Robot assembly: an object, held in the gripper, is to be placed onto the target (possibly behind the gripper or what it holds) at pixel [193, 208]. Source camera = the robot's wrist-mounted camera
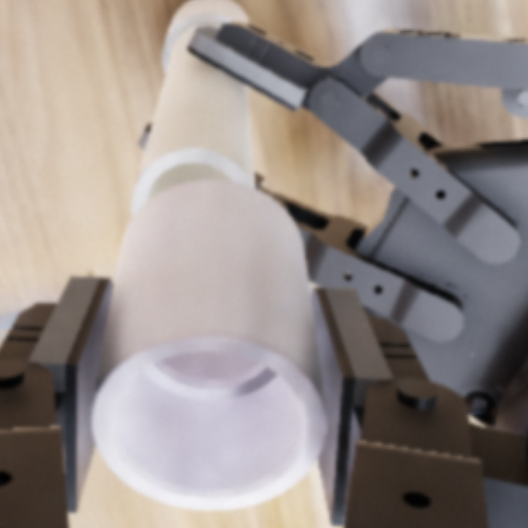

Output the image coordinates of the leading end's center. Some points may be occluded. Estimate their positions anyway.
[212, 258]

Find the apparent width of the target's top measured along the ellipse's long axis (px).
126 px

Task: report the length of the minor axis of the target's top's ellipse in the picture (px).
115 px

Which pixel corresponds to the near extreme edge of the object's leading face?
[219, 178]

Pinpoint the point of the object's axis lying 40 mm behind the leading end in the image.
[208, 411]

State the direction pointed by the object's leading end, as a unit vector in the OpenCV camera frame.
[0.04, -0.49, 0.87]

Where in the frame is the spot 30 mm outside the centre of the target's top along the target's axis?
[187, 270]

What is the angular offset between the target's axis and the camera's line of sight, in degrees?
22°

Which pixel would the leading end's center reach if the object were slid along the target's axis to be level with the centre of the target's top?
[214, 202]

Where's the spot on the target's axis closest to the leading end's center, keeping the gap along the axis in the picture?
[187, 265]

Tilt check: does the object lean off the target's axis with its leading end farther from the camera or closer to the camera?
Closer

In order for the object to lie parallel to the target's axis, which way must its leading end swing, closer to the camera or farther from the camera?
Farther

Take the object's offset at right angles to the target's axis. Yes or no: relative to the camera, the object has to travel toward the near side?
No
